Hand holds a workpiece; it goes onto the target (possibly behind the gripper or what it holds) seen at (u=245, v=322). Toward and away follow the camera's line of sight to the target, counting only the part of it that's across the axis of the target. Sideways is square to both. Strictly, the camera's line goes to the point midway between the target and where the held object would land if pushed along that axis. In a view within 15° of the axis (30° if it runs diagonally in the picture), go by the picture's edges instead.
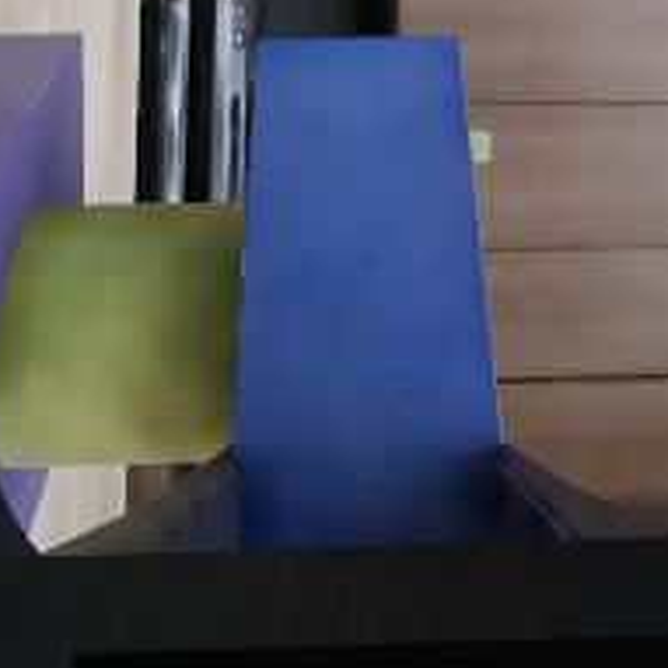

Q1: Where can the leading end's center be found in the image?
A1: x=261, y=332
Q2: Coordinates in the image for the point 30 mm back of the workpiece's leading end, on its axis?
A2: x=428, y=327
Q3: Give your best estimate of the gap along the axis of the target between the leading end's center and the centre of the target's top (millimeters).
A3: 2.8 mm
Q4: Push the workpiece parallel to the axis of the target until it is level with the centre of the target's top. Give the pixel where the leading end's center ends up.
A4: x=245, y=332
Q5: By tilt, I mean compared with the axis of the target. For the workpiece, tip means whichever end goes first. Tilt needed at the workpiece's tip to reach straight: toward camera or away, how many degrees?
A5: Toward, 3°
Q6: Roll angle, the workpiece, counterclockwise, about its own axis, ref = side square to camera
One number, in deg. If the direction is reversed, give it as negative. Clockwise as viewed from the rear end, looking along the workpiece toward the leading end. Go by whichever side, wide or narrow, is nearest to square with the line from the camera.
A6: -11
